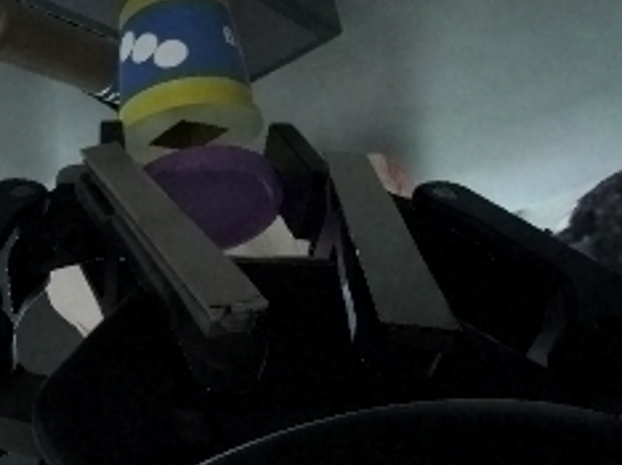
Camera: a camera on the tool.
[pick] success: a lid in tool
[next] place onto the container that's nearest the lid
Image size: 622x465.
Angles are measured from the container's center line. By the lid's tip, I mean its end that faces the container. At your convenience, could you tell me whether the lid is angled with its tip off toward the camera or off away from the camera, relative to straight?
Away
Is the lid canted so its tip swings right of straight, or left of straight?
Left
